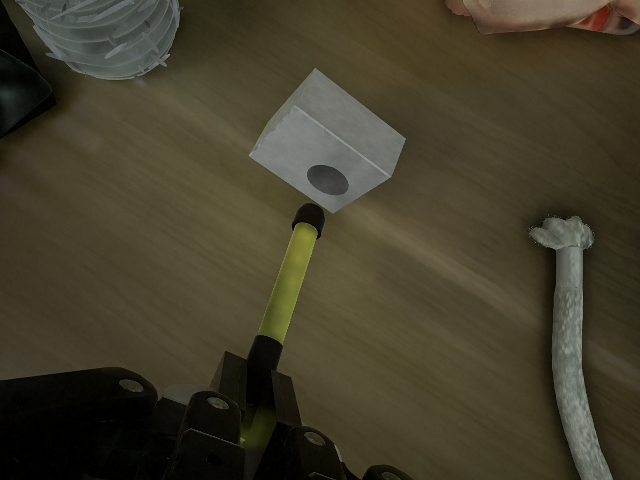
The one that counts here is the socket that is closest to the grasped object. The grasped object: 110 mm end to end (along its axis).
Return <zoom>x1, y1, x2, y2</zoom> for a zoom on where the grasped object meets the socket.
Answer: <zoom>180, 110, 400, 330</zoom>
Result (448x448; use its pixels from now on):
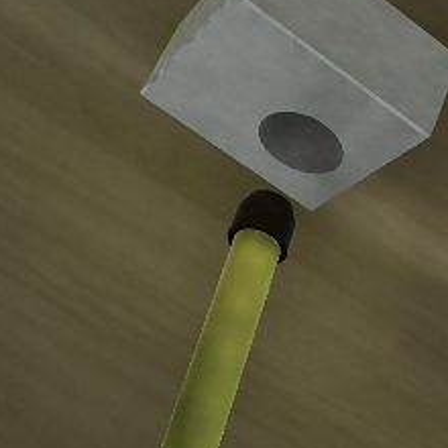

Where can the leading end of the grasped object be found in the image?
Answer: (270, 207)

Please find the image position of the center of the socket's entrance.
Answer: (300, 143)

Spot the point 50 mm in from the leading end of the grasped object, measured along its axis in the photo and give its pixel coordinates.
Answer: (166, 440)

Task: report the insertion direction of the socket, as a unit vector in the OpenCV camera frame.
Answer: [0.35, -0.80, 0.48]

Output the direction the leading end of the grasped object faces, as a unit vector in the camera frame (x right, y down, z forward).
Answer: [0.32, -0.77, 0.55]

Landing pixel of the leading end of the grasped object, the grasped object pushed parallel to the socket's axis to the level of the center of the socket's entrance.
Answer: (303, 134)

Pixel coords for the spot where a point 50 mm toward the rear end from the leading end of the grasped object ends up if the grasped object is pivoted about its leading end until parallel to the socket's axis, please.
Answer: (161, 446)

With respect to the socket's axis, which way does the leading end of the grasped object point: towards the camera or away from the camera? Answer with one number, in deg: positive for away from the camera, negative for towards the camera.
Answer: 4

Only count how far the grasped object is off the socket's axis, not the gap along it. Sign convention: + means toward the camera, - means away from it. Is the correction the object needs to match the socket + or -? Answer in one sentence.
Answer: The correction is -.

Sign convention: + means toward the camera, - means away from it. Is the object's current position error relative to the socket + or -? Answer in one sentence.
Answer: The error is +.

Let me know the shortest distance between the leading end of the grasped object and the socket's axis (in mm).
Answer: 3.3 mm
